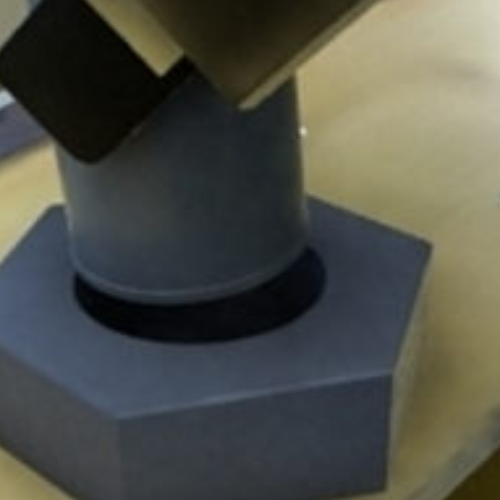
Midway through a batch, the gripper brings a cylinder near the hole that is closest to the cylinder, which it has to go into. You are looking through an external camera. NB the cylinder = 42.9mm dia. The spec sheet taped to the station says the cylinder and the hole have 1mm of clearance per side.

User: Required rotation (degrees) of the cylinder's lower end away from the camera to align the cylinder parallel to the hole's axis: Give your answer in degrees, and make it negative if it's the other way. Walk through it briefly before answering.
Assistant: If it were straight, the cylinder would be seen about 63° from end-on
It's seen about 60° from end-on
Its back end leans 63 - 60 = 3° closer to the camera, so its lower end points farther from the camera
=> -3
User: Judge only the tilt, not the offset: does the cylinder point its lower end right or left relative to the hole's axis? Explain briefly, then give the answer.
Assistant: Lower end at [190, 239]
20 mm back along its center line: [176, 137]
If it were straight, that would be at [185, 134]
The difference has a component of 8.9 px left
At about 5.86 px/mm, that's 8.9 / 5.86 = 1.5 mm
Its back end leans asin(1.5 / 20) = 4° that way, so its lower end points right
=> Right
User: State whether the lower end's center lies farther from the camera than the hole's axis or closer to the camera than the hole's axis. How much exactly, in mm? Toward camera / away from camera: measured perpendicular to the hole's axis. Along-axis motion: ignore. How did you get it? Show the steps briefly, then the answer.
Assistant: Lower end at [190, 239], hole at [198, 276]
Gap along the axis ≈ 3.6 mm
Pushed straight in, it lands at [191, 256]
Its miss has a component of 20.3 px farther from the camera
Scale that way ≈ 2.7 px/mm
Offset = 20.3 / 2.7 = 7.5 mm
=> 7.5 mm farther
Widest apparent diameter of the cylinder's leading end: 239 px
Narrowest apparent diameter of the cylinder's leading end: 119 px
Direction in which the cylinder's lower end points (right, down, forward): [0.14, 0.79, 0.59]
